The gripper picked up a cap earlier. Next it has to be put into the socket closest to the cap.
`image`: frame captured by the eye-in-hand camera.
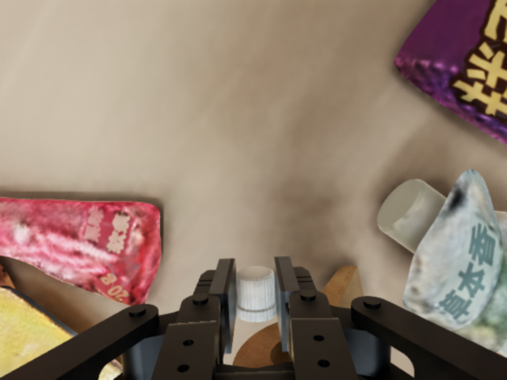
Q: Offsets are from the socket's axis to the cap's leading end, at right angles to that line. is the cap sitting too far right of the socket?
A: no
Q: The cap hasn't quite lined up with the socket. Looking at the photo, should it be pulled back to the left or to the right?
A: It should be pulled back to the right.
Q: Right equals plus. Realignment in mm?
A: 12 mm
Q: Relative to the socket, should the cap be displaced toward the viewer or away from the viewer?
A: Toward the viewer
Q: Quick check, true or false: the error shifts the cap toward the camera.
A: False
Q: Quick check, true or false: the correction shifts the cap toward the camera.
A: True
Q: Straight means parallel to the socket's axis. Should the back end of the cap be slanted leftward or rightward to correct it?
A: It should be slanted leftward.
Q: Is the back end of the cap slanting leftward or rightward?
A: It slants rightward.
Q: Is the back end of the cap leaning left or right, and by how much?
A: Right, 12°
